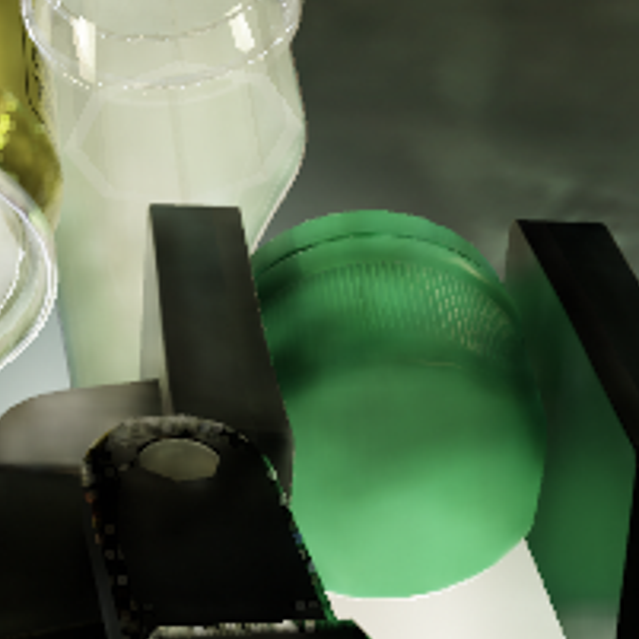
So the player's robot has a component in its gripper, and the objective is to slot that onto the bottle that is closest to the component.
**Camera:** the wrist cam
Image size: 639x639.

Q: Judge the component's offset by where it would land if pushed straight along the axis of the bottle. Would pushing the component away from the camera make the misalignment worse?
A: Yes

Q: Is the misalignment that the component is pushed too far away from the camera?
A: Yes

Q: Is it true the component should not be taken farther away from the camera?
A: Yes

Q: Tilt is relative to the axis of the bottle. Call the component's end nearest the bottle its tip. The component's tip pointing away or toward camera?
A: away

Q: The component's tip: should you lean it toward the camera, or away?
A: toward

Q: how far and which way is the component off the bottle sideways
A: 12.2 mm right

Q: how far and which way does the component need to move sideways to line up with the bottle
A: 12.2 mm left
